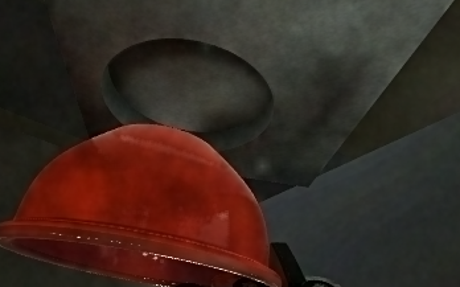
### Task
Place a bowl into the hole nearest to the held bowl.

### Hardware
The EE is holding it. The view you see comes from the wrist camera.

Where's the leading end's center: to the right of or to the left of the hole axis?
left
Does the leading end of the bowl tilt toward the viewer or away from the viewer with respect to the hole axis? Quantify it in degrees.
6.5 degrees toward
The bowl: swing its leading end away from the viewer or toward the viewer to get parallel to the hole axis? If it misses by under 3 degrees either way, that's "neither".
away
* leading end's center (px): (163, 150)
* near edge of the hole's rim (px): (200, 41)
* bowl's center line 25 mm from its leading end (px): (152, 204)
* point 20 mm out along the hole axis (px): (179, 142)
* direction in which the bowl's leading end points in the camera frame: [0.16, -0.93, 0.33]
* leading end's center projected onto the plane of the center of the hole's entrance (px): (172, 104)
